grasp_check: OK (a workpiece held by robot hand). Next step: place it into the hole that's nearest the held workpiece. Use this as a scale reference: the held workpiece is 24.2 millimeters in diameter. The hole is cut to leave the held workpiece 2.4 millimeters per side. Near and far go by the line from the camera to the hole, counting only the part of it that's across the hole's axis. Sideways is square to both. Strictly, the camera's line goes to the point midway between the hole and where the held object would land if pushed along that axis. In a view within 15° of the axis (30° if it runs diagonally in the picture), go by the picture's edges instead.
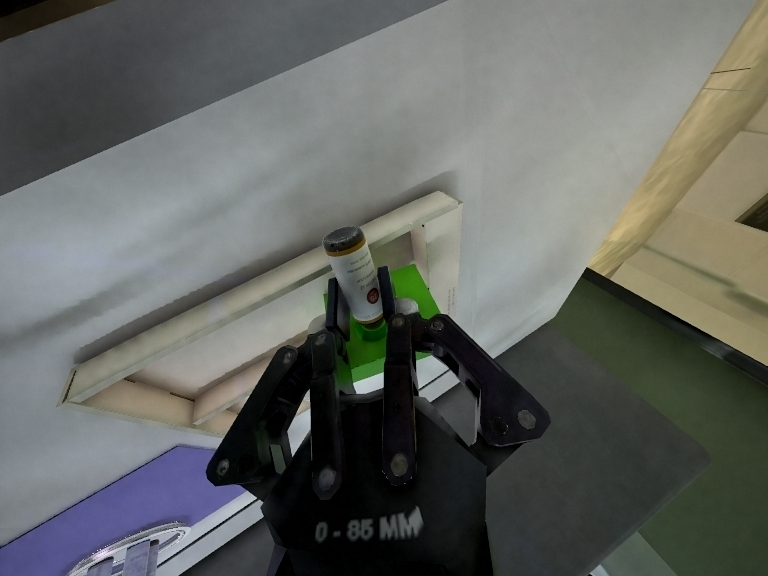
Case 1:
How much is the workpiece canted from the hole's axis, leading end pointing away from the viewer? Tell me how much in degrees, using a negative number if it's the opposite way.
-13

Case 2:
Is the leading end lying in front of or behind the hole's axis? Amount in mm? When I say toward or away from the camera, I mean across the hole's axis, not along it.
in front, 3 mm
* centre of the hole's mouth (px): (373, 324)
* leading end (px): (373, 321)
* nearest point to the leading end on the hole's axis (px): (371, 319)
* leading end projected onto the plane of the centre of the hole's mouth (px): (375, 326)
